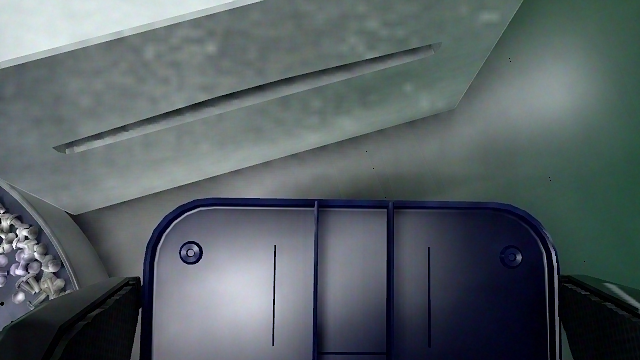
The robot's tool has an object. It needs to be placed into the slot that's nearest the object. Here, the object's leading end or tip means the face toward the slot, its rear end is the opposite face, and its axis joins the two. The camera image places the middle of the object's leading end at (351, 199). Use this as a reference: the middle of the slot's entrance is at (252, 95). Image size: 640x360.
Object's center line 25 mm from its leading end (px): (351, 350)
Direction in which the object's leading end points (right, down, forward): [0.01, -0.99, 0.10]
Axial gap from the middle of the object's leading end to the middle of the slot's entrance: 23.0 mm
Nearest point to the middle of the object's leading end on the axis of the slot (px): (287, 218)
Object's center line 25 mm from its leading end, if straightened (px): (397, 345)
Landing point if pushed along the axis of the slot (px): (313, 77)

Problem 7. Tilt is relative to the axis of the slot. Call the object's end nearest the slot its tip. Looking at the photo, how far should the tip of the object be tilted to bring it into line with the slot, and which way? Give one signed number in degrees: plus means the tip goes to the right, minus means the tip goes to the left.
-17°

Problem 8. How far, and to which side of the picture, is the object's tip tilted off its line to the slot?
17° to the right

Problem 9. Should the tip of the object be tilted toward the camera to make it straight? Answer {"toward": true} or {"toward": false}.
{"toward": false}

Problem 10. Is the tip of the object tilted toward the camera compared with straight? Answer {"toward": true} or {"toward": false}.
{"toward": true}
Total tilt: 18 deg
